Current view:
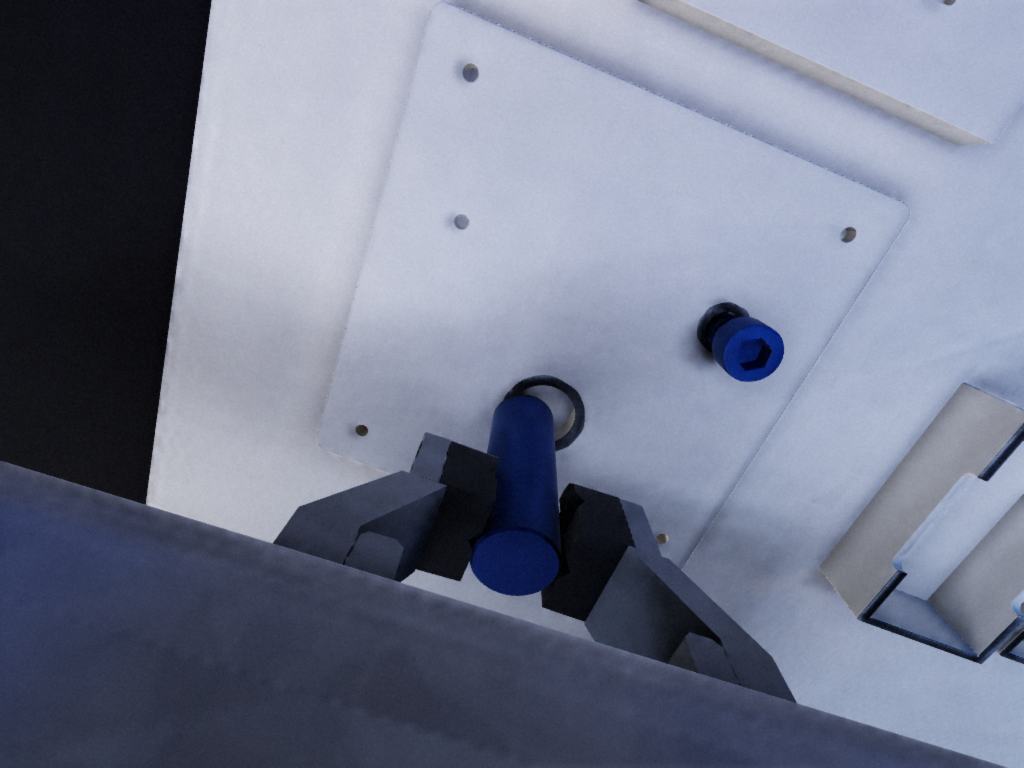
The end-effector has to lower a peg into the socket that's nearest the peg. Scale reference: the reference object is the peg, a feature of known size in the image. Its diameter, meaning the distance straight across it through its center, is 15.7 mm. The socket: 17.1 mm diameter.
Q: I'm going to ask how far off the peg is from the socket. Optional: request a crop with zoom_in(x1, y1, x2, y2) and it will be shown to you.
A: zoom_in(410, 350, 660, 600)
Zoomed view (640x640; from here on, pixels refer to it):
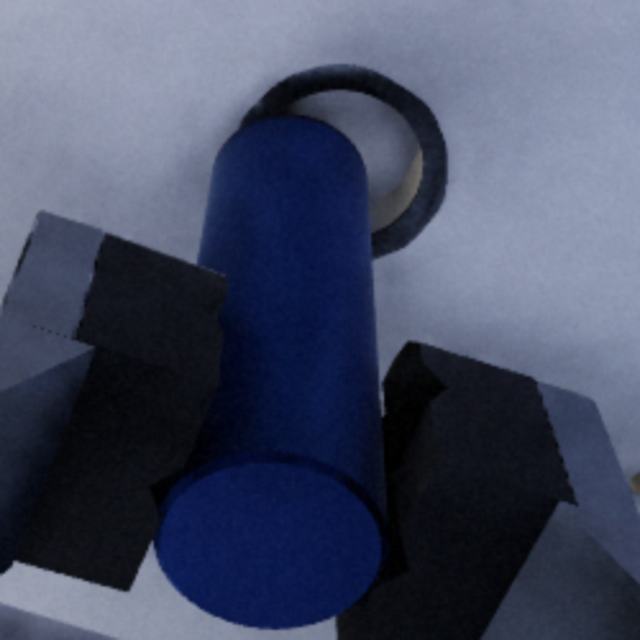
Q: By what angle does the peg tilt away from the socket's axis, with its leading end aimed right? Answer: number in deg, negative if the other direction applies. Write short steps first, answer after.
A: Leading end at (289, 181)
30 mm back along its center line: (279, 367)
If it were straight, that would be at (276, 344)
The difference has a component of 4.2 px right
At about 12.64 px/mm, that's 4.2 / 12.64 = 0.3 mm
Its rear end leans asin(0.3 / 30) = 1° that way, so its leading end points left
Answer: -1
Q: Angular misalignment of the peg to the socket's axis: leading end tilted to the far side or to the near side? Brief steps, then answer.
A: If it were straight, the peg would be seen about 25° from end-on
It's seen about 30° from end-on
Its rear end leans 30 - 25 = 5° to the far side, so its leading end points to the near side
Answer: Near side
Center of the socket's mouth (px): (339, 168)
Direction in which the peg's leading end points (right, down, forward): [0.04, -0.43, 0.90]
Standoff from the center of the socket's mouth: 3.5 mm
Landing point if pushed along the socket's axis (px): (290, 166)
